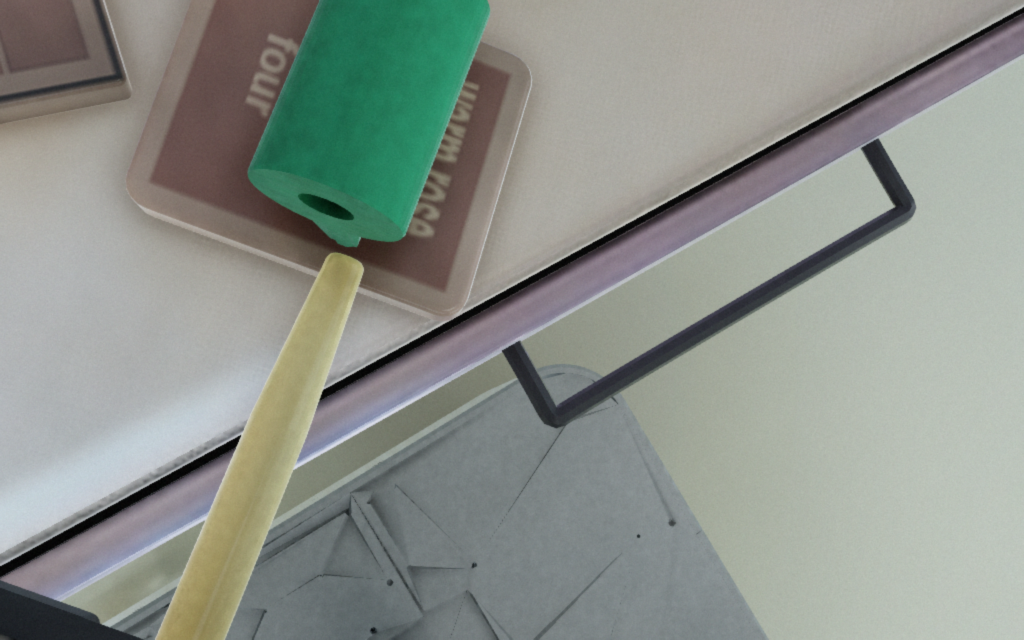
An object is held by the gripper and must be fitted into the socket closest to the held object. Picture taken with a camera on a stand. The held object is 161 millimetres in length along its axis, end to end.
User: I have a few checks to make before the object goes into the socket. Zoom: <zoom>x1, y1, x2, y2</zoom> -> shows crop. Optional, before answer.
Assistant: <zoom>120, 180, 460, 520</zoom>
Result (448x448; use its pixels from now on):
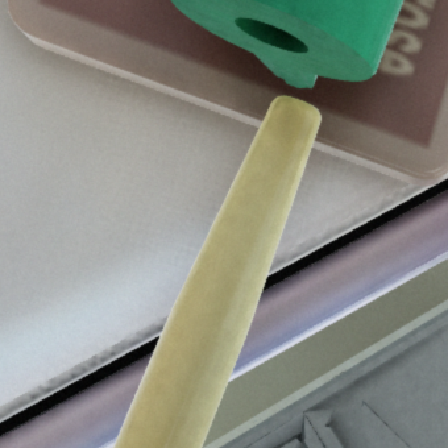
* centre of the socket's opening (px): (271, 35)
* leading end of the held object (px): (299, 102)
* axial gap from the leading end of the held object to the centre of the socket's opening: 5 mm
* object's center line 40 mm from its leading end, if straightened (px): (190, 380)
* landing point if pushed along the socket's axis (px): (313, 67)
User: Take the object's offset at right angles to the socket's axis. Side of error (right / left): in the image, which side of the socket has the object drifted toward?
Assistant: Right
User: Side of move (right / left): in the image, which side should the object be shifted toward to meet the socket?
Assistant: Left
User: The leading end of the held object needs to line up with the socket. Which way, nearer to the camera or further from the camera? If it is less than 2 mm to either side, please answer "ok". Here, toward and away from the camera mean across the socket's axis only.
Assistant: nearer
